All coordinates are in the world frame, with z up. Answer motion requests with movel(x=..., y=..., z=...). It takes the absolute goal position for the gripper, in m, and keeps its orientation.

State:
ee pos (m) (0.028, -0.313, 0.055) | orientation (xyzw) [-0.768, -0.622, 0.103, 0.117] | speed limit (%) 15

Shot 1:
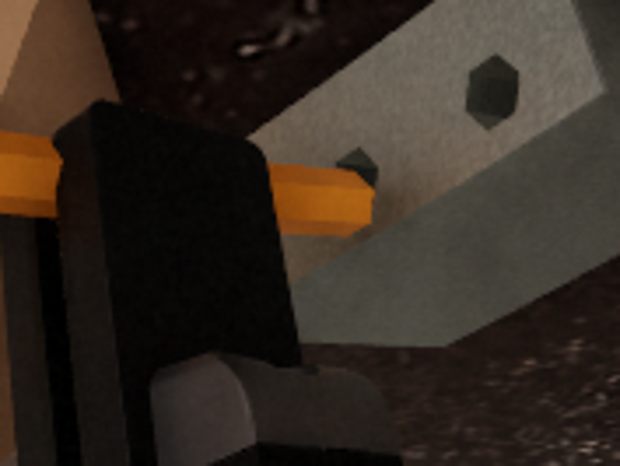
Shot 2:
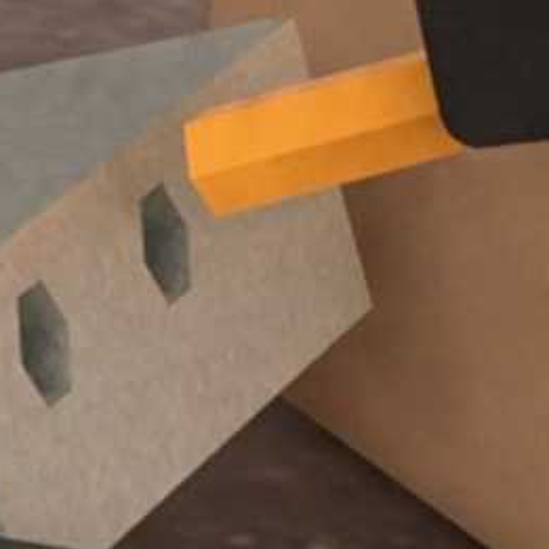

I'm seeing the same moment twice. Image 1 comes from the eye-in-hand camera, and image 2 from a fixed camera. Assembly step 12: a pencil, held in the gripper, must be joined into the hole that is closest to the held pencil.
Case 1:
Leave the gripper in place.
movel(x=0.028, y=-0.313, z=0.055)
